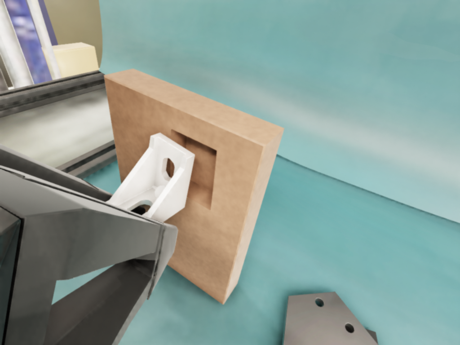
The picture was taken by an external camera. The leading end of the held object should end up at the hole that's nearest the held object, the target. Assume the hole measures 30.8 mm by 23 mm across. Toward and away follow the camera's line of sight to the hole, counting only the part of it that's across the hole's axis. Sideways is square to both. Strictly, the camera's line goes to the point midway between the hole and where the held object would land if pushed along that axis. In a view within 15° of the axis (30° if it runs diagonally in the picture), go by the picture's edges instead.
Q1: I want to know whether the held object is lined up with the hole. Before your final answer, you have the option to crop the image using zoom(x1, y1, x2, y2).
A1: zoom(90, 80, 250, 240)
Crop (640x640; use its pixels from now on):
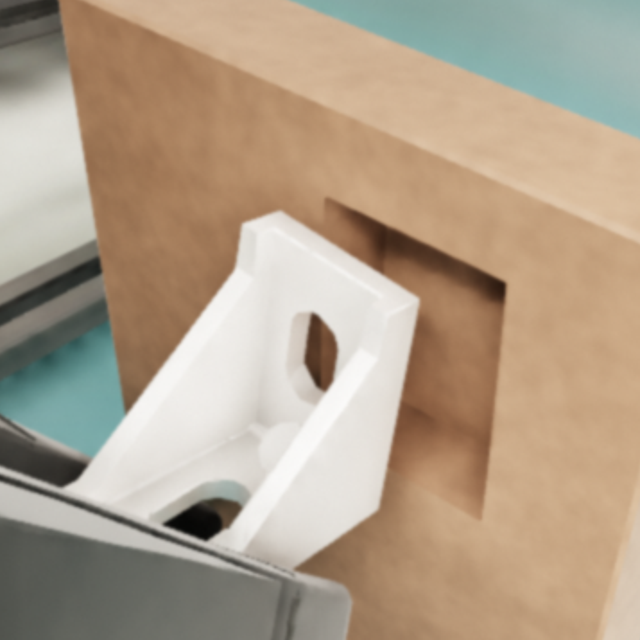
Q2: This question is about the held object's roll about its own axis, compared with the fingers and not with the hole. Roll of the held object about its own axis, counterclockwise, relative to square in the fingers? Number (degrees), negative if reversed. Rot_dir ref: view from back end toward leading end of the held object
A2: -13
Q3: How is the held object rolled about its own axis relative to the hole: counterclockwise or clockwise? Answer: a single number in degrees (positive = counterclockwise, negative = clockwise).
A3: -5
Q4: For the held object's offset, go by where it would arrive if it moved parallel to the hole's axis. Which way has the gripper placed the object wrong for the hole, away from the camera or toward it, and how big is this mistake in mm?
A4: Away from the camera, 6 mm.
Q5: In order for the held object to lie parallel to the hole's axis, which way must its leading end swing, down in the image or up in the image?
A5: up
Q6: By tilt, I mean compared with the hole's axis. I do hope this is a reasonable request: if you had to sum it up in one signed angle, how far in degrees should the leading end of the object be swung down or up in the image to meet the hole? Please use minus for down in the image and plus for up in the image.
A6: +5°
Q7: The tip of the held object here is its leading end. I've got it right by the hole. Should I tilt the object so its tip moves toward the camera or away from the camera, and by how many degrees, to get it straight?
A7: Tip toward the camera, 4°
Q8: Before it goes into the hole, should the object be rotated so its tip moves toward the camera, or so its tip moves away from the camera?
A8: It should be rotated so its tip moves toward the camera.
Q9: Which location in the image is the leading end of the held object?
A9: (328, 364)
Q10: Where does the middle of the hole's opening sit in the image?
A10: (404, 365)
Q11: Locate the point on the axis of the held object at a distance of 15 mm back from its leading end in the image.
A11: (216, 424)
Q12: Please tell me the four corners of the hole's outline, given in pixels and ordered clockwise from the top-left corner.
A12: (319, 192), (512, 284), (481, 522), (320, 428)
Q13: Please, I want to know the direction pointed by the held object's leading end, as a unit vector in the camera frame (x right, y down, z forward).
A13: [0.53, -0.37, 0.76]
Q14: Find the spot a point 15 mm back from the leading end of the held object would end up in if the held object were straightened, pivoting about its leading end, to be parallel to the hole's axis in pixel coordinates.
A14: (219, 439)
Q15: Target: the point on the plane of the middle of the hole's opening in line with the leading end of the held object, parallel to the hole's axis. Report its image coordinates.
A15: (348, 351)
